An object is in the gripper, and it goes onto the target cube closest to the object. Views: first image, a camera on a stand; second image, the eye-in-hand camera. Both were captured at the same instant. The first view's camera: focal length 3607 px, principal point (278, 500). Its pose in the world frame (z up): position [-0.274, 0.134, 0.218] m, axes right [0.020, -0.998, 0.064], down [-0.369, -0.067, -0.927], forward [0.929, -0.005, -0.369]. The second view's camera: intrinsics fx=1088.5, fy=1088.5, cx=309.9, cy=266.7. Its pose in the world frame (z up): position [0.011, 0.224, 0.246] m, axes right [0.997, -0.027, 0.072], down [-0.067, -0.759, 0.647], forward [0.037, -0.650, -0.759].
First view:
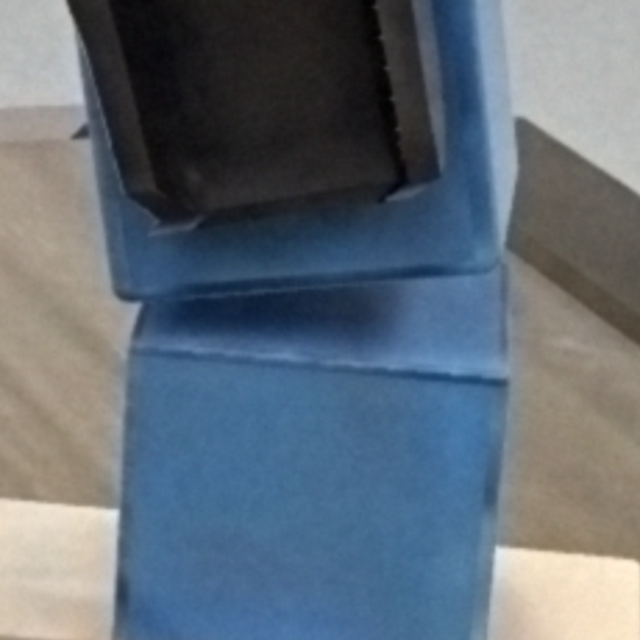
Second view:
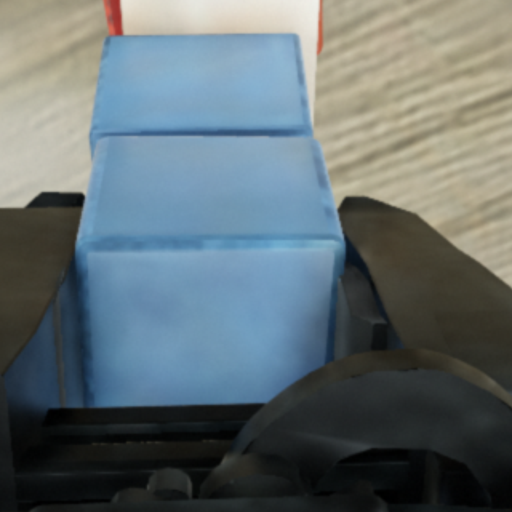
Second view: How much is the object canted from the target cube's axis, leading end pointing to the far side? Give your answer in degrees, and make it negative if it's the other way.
11

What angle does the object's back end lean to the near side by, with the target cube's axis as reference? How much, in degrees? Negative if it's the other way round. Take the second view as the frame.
11

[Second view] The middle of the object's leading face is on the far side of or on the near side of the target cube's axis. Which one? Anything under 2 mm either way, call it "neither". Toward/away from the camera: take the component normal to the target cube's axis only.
neither

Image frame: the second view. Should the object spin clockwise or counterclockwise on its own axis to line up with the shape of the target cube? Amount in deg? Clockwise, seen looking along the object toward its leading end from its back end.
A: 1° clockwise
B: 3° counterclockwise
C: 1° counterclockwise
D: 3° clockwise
B

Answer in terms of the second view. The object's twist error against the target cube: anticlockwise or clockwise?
The twist error is clockwise.

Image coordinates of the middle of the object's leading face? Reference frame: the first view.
(322, 239)

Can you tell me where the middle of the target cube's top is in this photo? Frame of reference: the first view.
(328, 298)

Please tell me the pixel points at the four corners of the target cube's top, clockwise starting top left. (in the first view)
(162, 228), (517, 258), (512, 376), (121, 343)

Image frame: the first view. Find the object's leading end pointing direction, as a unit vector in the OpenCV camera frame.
[0.12, 0.93, 0.34]

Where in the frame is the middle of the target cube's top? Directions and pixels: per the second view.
(205, 221)

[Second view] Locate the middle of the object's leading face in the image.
(208, 237)

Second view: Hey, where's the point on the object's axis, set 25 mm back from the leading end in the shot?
(210, 339)

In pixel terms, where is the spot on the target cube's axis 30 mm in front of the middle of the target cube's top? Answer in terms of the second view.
(204, 376)

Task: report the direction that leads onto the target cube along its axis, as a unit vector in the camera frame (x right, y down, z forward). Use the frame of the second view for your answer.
[-0.07, -0.65, 0.76]

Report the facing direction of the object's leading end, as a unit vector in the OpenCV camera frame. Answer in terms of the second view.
[-0.09, -0.50, 0.86]

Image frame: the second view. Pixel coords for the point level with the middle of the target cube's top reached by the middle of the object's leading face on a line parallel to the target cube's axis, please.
(208, 216)

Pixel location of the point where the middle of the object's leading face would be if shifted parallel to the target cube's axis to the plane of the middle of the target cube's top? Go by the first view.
(318, 295)

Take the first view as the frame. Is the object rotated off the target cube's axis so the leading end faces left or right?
right

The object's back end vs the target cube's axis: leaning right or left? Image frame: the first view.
left
